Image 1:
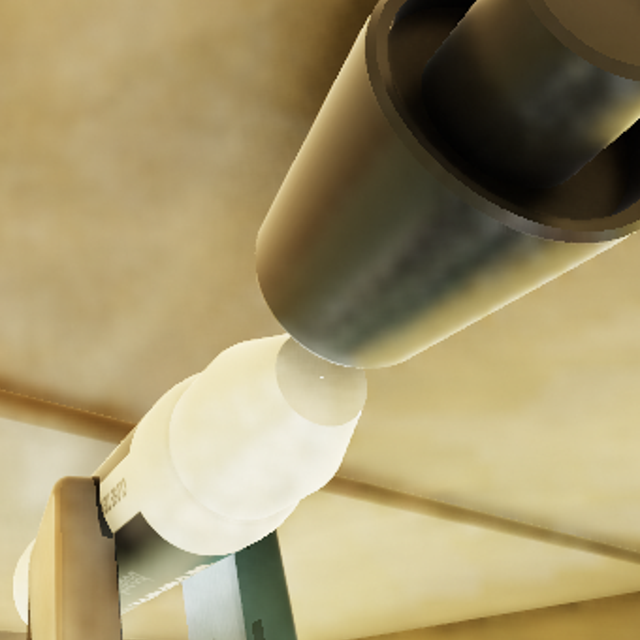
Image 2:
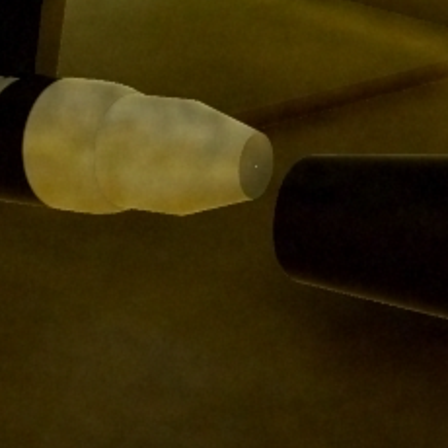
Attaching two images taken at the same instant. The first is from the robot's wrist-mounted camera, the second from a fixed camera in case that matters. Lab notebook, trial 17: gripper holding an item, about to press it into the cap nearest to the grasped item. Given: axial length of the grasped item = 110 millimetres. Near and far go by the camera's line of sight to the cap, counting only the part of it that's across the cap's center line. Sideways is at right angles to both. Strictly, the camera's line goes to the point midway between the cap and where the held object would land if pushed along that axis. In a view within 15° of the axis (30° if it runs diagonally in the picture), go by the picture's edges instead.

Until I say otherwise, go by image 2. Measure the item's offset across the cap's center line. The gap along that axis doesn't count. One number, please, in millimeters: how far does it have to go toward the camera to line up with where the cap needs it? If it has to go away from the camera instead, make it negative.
-2.2 mm

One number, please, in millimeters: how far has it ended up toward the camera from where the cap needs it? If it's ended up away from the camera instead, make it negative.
+2.2 mm

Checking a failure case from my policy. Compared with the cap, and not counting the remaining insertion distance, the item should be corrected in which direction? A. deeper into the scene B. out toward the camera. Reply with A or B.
A

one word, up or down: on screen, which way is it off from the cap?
up

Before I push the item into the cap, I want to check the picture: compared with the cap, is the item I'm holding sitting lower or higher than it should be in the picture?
higher

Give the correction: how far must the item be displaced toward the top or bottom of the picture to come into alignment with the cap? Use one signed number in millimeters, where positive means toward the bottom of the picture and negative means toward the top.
+5.5 mm

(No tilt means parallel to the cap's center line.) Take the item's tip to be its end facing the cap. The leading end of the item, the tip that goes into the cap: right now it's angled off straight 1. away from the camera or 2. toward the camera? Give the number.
2

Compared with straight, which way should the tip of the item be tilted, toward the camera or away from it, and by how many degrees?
Away from the camera, 1.6°
